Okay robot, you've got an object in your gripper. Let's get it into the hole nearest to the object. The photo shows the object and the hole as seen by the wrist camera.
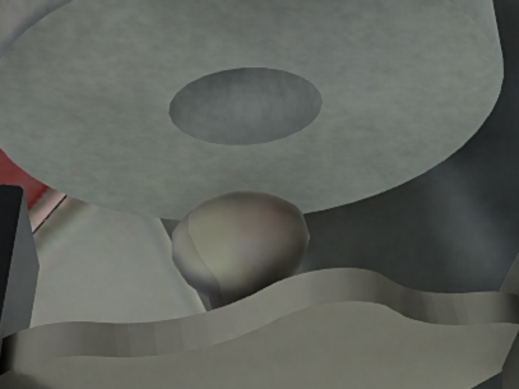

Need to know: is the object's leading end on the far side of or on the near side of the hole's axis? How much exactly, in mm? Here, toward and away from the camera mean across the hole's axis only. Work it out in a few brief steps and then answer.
Leading end at [234, 207], hole at [245, 108]
Gap along the axis ≈ 12.7 mm
Pushed straight in, it lands at [227, 89]
Its miss has a component of 19.9 px to the near side
Scale that way ≈ 5.22 px/mm
Offset = 19.9 / 5.22 = 3.8 mm
Final answer: 3.8 mm to the near side
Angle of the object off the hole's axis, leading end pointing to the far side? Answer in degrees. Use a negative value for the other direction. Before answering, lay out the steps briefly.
Leading end at [234, 207]
10 mm back along its center line: [251, 307]
If it were straight, that would be at [240, 310]
The difference has a component of 1.1 px to the near side
At about 4.46 px/mm, that's 1.1 / 4.46 = 0.2 mm
Its back end leans asin(0.2 / 10) = 1° that way, so its leading end points to the far side
Final answer: 1
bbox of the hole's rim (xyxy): [168, 67, 322, 145]
